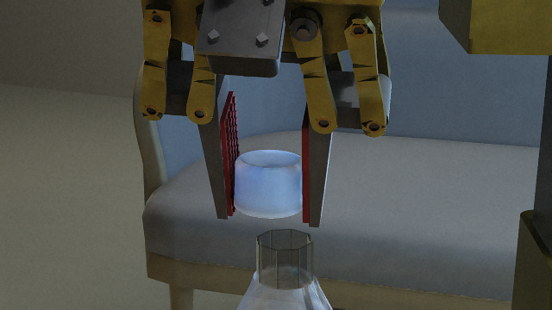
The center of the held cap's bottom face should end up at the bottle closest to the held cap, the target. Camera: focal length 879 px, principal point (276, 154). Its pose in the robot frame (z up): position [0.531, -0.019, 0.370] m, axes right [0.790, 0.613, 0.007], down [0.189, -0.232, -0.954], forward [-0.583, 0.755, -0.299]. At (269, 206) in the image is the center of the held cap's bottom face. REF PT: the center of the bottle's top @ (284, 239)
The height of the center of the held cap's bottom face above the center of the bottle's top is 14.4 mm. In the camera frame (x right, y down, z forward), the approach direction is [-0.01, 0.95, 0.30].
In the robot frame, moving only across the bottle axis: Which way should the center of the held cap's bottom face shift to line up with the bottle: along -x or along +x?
+x
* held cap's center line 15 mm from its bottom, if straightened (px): (269, 174)
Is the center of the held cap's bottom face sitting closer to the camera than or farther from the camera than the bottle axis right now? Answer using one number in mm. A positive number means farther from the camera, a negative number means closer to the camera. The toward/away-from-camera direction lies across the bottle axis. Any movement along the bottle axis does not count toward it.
3.6
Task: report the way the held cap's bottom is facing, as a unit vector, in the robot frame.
[-0.01, -0.01, -1.00]
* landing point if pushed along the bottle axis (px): (269, 236)
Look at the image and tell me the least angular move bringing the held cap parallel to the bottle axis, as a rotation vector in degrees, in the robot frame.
[0, -1, 0]
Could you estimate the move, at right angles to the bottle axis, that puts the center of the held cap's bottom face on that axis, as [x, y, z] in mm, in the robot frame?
[7.7, 1.4, 0.0]
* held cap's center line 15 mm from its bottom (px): (270, 174)
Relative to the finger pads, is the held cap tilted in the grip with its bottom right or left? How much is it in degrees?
1 degree right
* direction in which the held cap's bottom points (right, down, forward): [-0.02, 0.95, 0.30]
